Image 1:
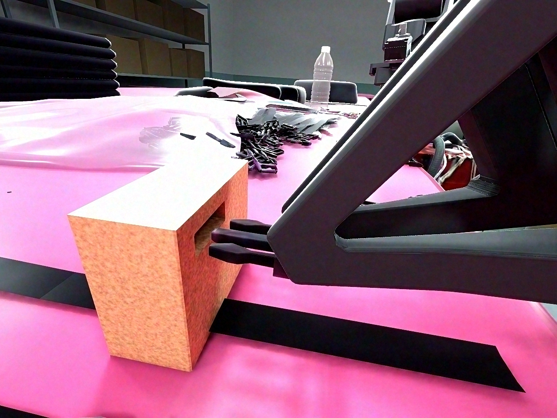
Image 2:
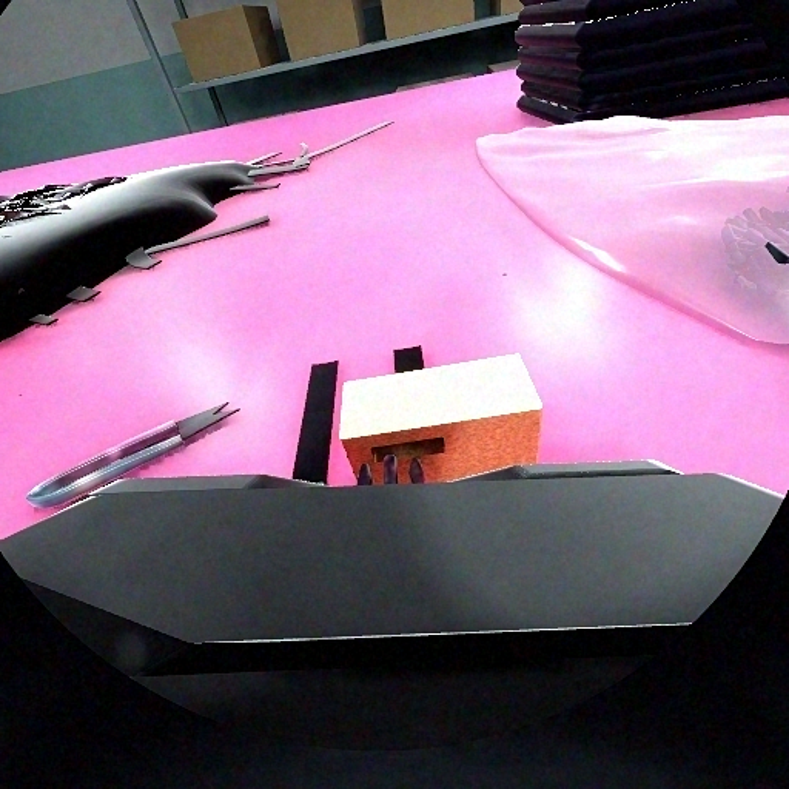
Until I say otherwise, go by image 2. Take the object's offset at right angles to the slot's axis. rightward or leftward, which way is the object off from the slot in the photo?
leftward

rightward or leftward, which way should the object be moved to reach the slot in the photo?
rightward

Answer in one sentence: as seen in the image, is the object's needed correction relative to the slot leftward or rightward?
Its needed correction is rightward.

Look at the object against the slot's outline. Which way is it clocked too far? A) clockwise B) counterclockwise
A

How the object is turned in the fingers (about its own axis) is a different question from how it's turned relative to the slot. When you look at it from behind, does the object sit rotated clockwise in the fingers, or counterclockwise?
counterclockwise
